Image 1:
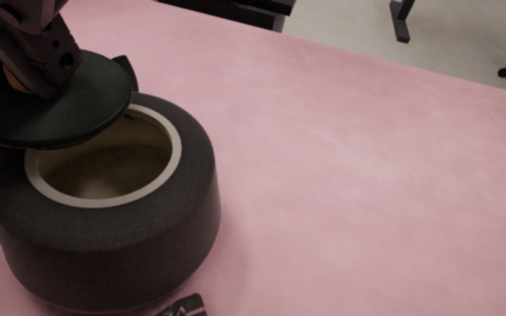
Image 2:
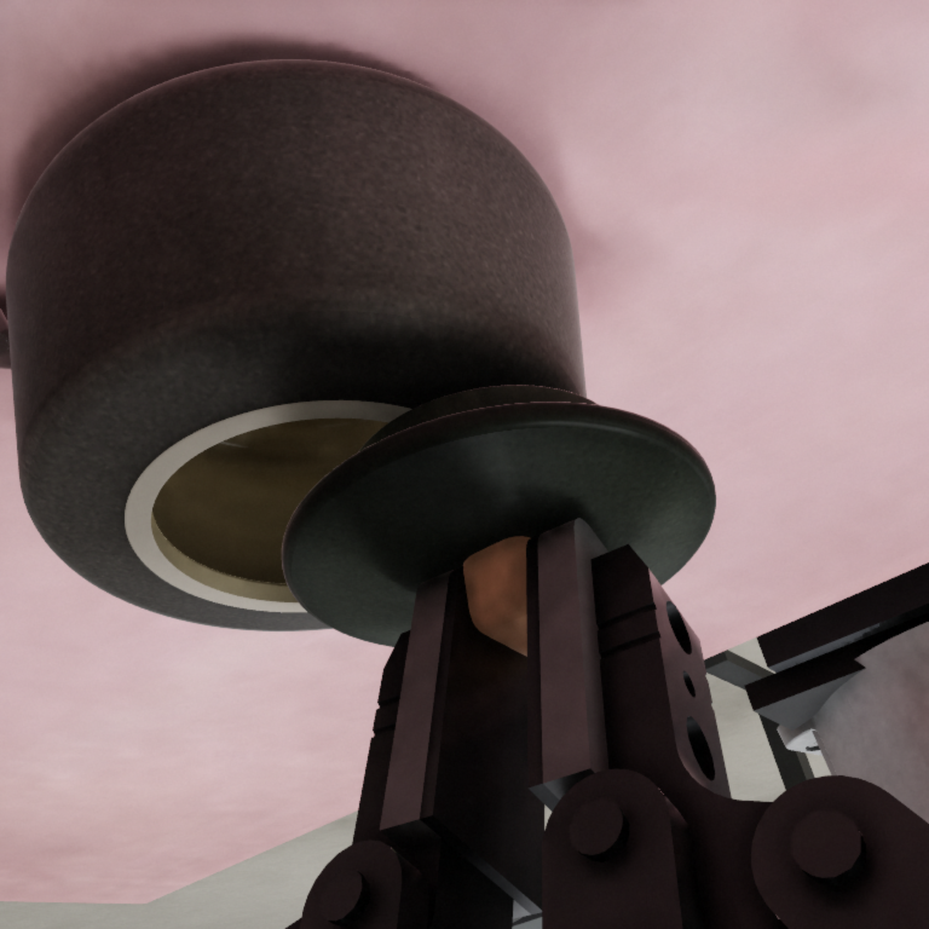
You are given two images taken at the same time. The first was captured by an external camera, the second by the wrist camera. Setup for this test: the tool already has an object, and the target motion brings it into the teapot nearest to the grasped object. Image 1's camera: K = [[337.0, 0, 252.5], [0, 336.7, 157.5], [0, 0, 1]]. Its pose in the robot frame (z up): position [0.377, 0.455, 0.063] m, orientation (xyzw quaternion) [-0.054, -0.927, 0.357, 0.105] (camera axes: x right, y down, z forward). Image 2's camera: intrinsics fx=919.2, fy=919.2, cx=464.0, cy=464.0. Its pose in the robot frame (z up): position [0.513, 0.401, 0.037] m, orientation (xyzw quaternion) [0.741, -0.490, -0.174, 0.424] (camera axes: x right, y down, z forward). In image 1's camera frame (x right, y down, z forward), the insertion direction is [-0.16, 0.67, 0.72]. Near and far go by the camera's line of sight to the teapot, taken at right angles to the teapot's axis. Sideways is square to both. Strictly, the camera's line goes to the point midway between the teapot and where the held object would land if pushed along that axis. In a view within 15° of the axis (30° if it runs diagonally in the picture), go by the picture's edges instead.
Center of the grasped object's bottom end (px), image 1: [58, 113]
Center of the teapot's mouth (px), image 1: [107, 147]
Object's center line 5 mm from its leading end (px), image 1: [55, 104]
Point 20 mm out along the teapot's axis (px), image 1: [99, 108]
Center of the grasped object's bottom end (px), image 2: [487, 478]
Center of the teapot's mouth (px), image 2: [324, 523]
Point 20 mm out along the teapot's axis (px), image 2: [333, 641]
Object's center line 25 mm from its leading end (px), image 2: [518, 633]
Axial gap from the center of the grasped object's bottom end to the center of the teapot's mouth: 2.4 mm
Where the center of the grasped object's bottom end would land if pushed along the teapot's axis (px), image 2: [485, 465]
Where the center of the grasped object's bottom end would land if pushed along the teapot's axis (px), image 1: [60, 118]
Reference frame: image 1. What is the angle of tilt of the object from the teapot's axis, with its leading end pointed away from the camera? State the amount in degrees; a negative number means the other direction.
1
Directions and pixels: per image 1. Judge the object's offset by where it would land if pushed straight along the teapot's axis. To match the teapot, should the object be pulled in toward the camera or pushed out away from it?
Pulled in
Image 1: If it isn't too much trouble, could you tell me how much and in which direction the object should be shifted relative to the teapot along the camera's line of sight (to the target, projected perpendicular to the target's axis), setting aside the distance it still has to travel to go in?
23.0 mm toward the camera
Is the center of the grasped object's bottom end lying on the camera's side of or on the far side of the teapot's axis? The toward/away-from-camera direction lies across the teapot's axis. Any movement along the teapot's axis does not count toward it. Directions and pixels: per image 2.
Camera's side
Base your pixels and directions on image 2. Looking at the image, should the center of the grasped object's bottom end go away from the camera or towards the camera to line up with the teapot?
Away
